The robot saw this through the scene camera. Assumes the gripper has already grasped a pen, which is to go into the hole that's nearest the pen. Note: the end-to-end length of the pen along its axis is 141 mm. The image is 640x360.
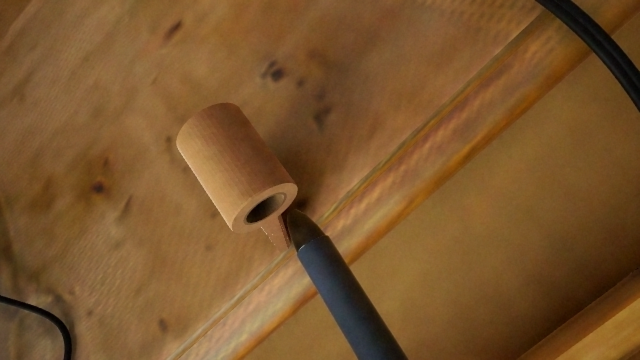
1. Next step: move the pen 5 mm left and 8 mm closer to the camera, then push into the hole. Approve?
No. Tilt the pen's rear end 4 degrees right and 9 degrees farther from the camera, pivoting on its leading end. Then make that move, and push it straight in.
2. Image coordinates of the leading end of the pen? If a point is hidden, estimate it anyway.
(291, 212)
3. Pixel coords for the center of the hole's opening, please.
(265, 208)
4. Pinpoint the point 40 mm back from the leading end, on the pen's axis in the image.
(367, 334)
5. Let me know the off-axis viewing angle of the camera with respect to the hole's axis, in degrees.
68 degrees
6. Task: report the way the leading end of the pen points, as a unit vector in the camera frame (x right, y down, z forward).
[-0.49, -0.71, 0.51]
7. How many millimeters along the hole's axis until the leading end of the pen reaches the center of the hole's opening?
2 mm
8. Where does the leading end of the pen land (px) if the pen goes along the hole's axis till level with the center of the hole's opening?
(287, 205)
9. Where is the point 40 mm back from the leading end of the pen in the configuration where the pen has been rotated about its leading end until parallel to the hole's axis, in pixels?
(378, 332)
